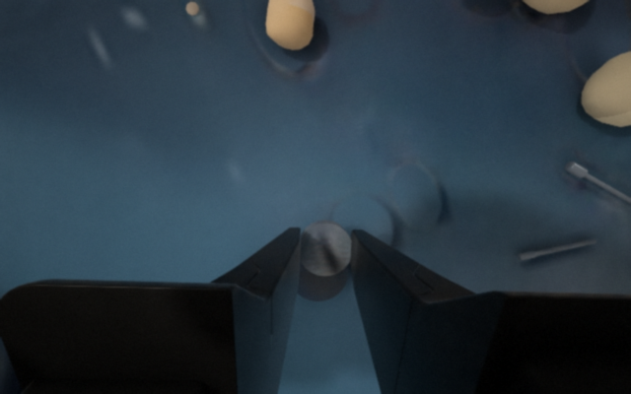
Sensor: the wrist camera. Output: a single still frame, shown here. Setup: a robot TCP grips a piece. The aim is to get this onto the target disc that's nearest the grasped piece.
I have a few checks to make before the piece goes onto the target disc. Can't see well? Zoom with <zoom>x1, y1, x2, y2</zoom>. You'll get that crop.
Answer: <zoom>200, 60, 460, 320</zoom>
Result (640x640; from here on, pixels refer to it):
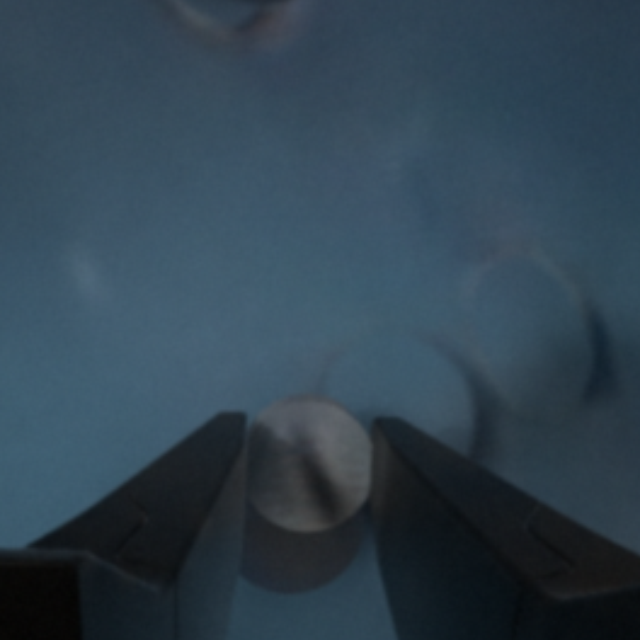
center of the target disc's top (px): (290, 521)
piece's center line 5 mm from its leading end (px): (308, 465)
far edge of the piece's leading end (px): (314, 516)
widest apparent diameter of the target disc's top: 150 px
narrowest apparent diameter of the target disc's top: 144 px
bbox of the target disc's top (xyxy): [216, 448, 364, 593]
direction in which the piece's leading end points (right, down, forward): [-0.04, -0.12, 0.99]
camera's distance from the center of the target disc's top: 15.1 cm
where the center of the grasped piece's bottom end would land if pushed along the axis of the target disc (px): (297, 417)
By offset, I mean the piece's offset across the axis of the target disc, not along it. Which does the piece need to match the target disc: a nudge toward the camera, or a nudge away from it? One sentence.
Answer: It needs a nudge away from the camera.
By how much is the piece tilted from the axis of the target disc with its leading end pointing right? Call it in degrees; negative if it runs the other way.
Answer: 0
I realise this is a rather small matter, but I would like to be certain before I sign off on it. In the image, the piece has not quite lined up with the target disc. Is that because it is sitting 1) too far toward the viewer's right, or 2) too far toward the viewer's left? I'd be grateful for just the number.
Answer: 1
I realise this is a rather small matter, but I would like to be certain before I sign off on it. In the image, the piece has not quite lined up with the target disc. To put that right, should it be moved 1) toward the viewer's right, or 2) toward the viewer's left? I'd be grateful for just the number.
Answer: 2
